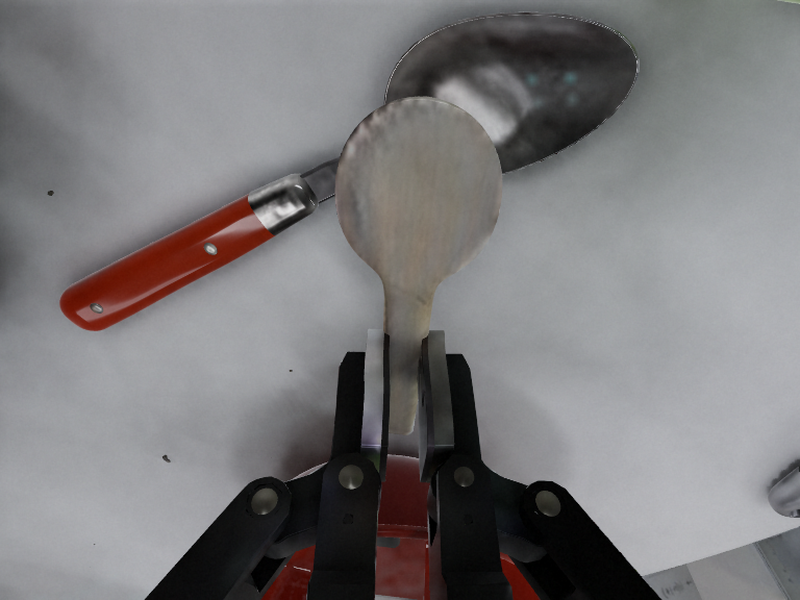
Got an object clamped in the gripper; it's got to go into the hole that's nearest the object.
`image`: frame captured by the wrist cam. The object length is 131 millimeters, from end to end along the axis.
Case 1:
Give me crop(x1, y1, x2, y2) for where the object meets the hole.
crop(220, 240, 580, 600)
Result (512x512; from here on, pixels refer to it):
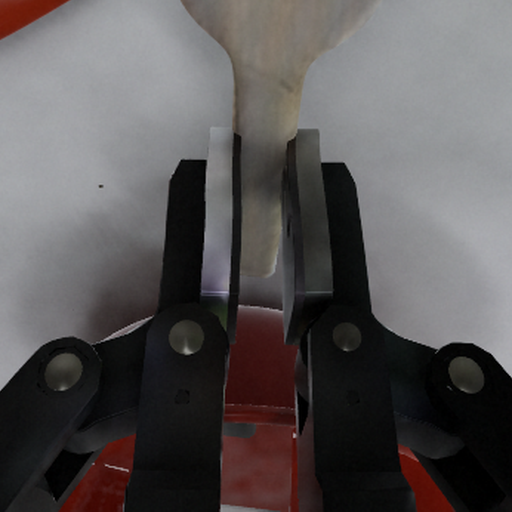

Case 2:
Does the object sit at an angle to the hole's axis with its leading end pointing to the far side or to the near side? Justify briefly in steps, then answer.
Leading end at [249, 268]
50 mm back along its center line: [259, 166]
If it were straight, that would be at [262, 128]
The difference has a component of 33.9 px to the near side
At about 3.11 px/mm, that's 33.9 / 3.11 = 10.9 mm
Its rear end leans asin(10.9 / 50) = 13° that way, so its leading end points to the far side
=> far side

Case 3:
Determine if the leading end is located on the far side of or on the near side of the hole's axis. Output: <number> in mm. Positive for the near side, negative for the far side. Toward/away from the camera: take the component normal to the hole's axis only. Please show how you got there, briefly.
Leading end at [249, 268], hole at [233, 425]
Gap along the axis ≈ 68.5 mm
Pushed straight in, it lands at [236, 397]
Its miss has a component of 28.1 px to the far side
Scale that way ≈ 3.05 px/mm
Offset = 28.1 / 3.05 = 9.2 mm
=> -9.2

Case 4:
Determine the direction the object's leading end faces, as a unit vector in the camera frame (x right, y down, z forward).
[-0.05, 0.64, 0.77]

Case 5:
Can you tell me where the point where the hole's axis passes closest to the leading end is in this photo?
[245, 297]
